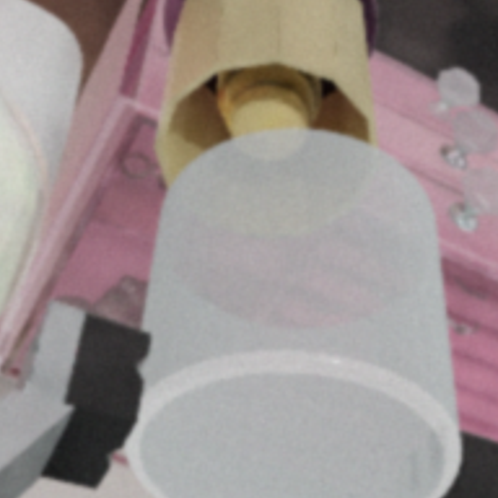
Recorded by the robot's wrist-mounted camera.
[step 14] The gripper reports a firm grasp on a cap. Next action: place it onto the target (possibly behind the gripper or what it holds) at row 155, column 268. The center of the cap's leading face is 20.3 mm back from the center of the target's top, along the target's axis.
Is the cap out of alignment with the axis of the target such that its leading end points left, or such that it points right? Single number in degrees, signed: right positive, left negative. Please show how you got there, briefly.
Leading end at [297, 238]
30 mm back along its center line: [291, 374]
If it were straight, that would be at [298, 368]
The difference has a component of 6.6 px left
At about 6.5 px/mm, that's 6.6 / 6.5 = 1.0 mm
Its tail end leans asin(1.0 / 30) = 2° that way, so its leading end points right
Final answer: 2

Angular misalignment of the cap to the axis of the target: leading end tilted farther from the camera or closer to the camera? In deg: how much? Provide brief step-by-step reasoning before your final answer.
If it were straight, the cap would be seen about 42° from end-on
It's seen about 44° from end-on
Its tail end leans 44 - 42 = 2° farther from the camera, so its leading end points closer to the camera
Final answer: closer, 2°

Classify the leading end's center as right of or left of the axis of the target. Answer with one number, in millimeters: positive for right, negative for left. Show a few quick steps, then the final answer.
Leading end at [297, 238], target at [268, 155]
Gap along the axis ≈ 20.3 mm
Pushed straight on, it lands at [296, 168]
Its miss has a component of 28.6 px right
Scale that way ≈ 5.21 px/mm
Offset = 28.6 / 5.21 = 5.5 mm
Final answer: 5.5

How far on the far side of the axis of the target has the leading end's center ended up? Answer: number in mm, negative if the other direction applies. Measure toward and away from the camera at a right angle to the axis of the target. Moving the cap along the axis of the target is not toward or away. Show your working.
Leading end at [297, 238], target at [268, 155]
Gap along the axis ≈ 20.3 mm
Pushed straight on, it lands at [296, 168]
Its miss has a component of 12.5 px farther from the camera
Scale that way ≈ 4.19 px/mm
Offset = 12.5 / 4.19 = 3.0 mm
Final answer: 3.0
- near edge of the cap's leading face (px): [300, 127]
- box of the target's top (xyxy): [155, 55, 378, 239]
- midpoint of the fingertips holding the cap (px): [284, 395]
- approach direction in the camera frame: [0.01, -0.69, 0.72]
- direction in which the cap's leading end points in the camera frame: [0.05, -0.72, 0.69]
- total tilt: 3°
